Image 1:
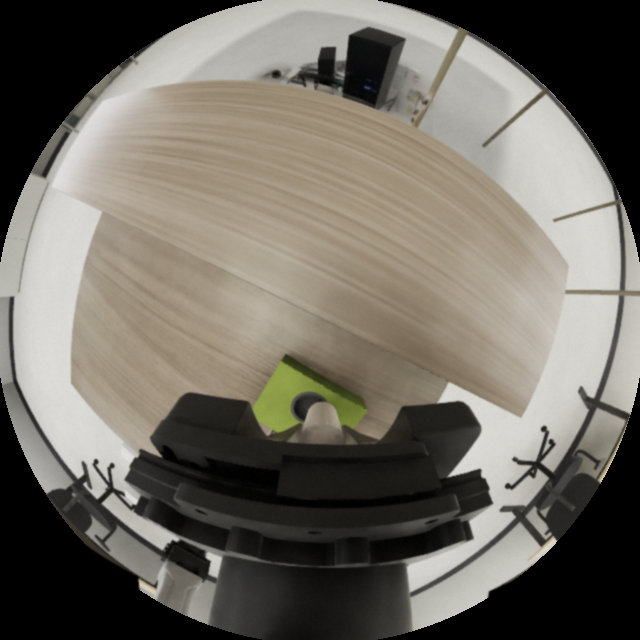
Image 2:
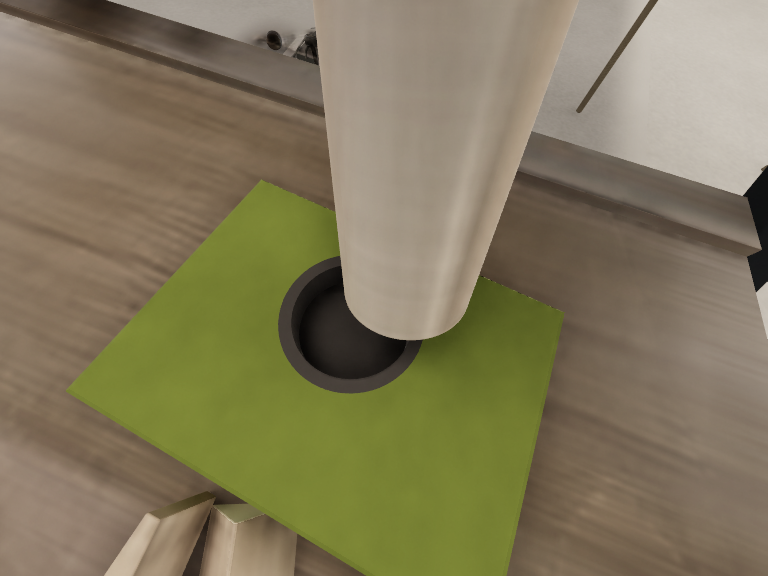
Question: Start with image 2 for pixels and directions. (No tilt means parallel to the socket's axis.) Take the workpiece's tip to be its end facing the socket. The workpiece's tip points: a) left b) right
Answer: b
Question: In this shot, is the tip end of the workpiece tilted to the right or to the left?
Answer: It's tilted to the right.
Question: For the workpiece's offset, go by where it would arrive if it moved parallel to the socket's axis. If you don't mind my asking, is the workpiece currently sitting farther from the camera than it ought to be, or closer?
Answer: farther
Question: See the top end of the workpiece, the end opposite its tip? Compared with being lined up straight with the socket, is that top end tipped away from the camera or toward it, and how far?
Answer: Away from the camera, 17 degrees.
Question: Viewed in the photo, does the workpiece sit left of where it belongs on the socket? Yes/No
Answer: No
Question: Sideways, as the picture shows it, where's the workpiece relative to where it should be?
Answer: Too far right
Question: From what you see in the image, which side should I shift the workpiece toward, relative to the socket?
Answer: The left
